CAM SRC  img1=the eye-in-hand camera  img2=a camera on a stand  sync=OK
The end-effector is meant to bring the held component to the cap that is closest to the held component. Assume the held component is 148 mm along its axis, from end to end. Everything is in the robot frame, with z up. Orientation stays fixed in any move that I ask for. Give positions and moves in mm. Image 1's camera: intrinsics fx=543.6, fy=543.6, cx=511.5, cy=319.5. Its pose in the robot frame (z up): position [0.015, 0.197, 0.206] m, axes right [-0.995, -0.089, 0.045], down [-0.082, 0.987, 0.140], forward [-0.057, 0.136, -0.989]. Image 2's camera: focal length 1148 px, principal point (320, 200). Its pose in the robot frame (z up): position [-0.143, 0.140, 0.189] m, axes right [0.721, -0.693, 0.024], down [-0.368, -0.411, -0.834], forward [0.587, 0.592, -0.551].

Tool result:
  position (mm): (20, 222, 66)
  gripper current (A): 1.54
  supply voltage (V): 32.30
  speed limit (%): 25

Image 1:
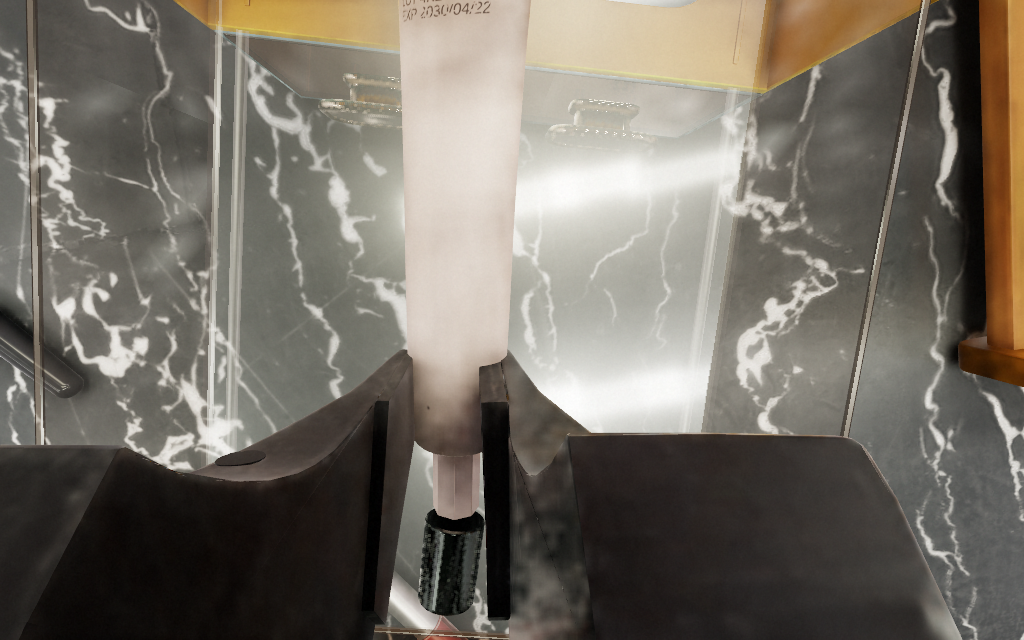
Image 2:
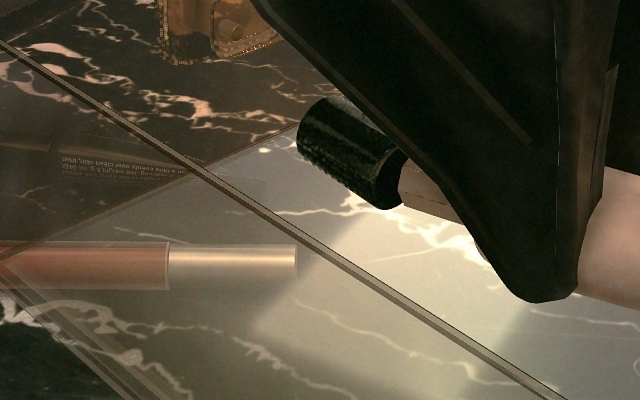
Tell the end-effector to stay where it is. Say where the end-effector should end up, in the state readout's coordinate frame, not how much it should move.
(20, 222, 66)
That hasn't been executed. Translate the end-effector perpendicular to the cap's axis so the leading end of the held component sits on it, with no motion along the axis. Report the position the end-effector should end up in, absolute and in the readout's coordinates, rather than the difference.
(20, 222, 64)
